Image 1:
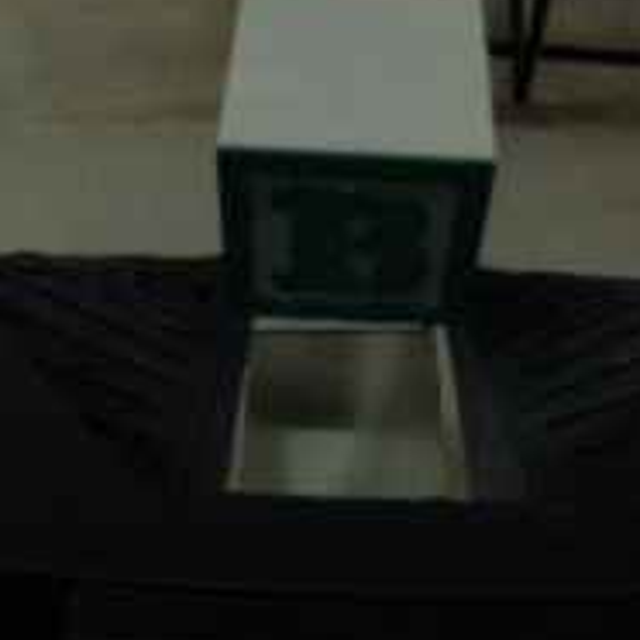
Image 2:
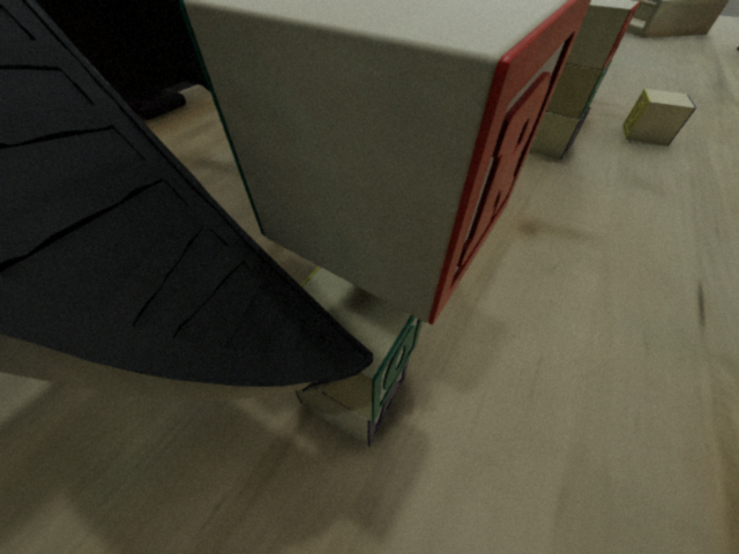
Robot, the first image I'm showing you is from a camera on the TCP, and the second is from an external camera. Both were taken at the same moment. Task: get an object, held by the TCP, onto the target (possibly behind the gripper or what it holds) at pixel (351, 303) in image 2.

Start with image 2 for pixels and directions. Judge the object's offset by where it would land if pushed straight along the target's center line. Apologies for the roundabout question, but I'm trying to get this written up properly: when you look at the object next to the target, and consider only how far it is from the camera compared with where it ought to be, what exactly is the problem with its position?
It's too close to the camera

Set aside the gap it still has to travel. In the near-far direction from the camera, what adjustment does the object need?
Move it farther from the camera.

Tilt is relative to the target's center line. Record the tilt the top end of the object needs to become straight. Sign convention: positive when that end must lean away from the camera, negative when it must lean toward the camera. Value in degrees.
2°

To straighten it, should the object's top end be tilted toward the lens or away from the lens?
Away from the lens, 2 degrees.

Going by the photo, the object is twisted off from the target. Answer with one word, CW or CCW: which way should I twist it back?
CCW

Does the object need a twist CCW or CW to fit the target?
It needs a 3° twist CCW.

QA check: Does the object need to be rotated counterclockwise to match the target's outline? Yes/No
Yes

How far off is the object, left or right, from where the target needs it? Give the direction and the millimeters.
7.7 mm right
